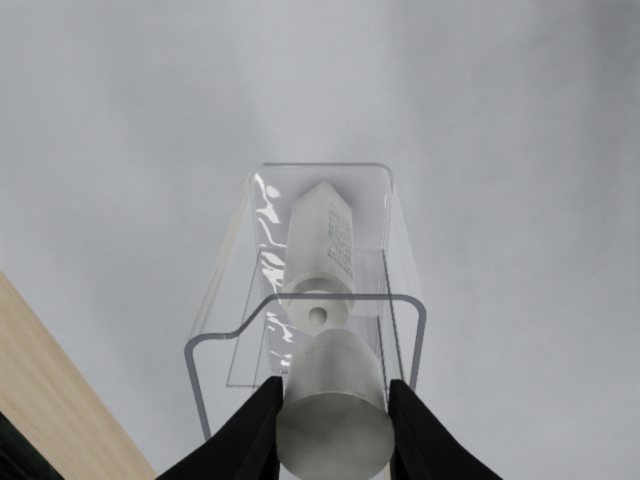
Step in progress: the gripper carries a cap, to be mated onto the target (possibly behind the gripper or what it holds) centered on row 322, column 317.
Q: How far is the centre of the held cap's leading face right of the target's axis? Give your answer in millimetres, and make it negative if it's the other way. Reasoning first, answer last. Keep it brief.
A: Leading end at (334, 367), target at (317, 322)
Gap along the axis ≈ 19.6 mm
Pushed straight on, it lands at (334, 317)
Its miss has a component of 17.4 px right
Scale that way ≈ 3.29 px/mm
Offset = 17.4 / 3.29 = 5.3 mm
Final answer: 5.3

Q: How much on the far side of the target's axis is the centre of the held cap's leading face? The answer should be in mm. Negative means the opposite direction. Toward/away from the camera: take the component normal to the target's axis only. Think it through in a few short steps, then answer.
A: Leading end at (334, 367), target at (317, 322)
Gap along the axis ≈ 19.6 mm
Pushed straight on, it lands at (334, 317)
Its miss has a component of 6.0 px toward the camera
Scale that way ≈ 2.43 px/mm
Offset = 6.0 / 2.43 = 2.5 mm
Final answer: -2.5

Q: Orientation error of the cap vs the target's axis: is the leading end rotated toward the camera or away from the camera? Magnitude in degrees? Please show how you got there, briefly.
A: Leading end at (334, 367)
20 mm back along its center line: (333, 421)
If it were straight, that would be at (334, 434)
The difference has a component of 11.1 px toward the camera
At about 2.66 px/mm, that's 11.1 / 2.66 = 4.2 mm
Its rear end leans asin(4.2 / 20) = 12° that way, so its leading end points away from the camera
Final answer: Away, 12°

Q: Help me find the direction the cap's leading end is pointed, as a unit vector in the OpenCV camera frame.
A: [0.04, -0.36, 0.93]
